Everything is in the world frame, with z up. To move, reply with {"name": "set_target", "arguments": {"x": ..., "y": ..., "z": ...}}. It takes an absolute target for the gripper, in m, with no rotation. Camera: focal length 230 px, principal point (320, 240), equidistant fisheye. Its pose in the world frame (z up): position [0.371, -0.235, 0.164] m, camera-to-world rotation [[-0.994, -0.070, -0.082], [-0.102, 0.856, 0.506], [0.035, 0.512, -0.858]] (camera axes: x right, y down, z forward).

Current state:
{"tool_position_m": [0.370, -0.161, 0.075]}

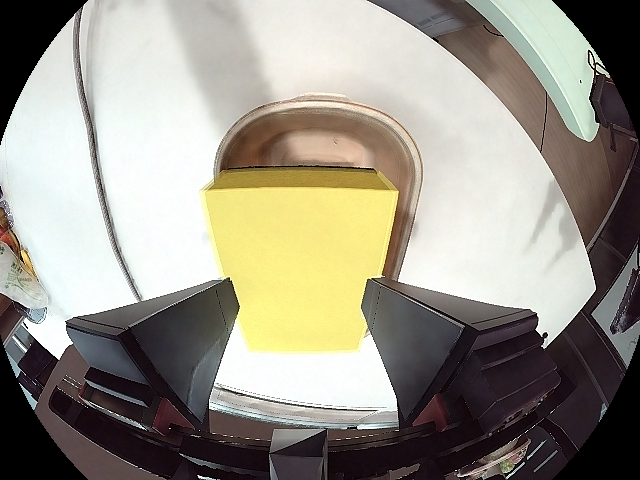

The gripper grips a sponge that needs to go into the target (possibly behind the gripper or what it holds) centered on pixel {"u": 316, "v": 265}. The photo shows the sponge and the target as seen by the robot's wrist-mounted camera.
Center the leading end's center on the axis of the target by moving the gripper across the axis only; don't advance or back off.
{"name": "set_target", "arguments": {"x": 0.361, "y": -0.150, "z": 0.075}}
